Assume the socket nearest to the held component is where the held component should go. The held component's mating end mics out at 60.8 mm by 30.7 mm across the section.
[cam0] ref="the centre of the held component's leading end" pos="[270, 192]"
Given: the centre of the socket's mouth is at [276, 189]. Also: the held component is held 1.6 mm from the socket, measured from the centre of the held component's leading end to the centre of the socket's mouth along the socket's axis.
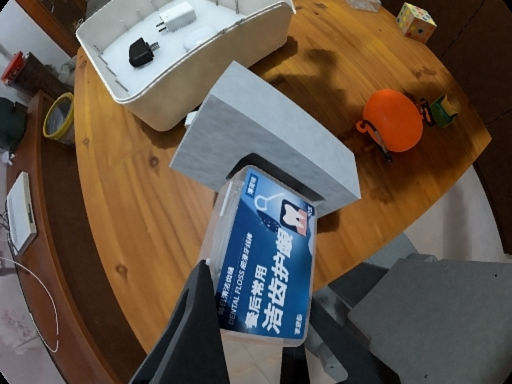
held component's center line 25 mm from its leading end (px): [264, 226]
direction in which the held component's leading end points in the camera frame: [0.17, -0.80, 0.57]
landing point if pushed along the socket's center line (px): [270, 190]

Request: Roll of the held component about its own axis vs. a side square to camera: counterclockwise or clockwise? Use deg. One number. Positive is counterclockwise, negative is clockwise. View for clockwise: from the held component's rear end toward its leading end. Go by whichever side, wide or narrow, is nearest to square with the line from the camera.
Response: -33

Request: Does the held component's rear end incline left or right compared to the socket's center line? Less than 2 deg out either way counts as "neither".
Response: neither

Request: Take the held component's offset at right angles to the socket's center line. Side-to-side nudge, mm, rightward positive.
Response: 3.4 mm

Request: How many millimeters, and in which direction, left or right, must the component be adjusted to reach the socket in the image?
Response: 3.4 mm, right

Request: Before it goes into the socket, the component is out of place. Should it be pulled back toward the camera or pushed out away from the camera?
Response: Pulled back

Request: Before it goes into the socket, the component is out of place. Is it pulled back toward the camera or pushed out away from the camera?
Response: Pushed out
